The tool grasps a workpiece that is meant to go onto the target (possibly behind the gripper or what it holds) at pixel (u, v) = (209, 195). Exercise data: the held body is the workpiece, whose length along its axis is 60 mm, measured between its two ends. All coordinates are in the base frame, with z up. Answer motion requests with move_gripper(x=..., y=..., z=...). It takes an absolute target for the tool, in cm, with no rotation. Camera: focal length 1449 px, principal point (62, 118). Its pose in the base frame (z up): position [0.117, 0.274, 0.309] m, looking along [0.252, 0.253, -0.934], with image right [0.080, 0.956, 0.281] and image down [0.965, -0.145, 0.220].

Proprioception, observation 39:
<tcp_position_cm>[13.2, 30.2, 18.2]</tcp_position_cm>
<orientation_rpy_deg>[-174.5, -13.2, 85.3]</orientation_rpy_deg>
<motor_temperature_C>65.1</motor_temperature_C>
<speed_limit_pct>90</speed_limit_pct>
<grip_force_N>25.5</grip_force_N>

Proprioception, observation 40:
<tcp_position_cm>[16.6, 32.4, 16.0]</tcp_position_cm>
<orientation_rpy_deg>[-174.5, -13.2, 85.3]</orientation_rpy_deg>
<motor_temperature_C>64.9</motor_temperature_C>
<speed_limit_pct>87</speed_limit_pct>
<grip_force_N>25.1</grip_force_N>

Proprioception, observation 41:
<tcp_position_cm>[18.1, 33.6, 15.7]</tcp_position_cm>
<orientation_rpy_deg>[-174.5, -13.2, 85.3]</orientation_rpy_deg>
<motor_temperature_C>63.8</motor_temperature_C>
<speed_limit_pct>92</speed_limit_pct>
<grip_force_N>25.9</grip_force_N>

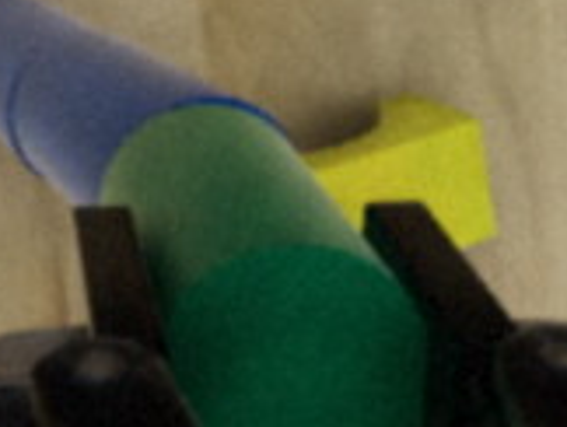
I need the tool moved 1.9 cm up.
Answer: move_gripper(x=18.1, y=33.6, z=17.6)
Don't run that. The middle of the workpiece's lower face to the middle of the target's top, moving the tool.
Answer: move_gripper(x=18.2, y=33.9, z=15.1)
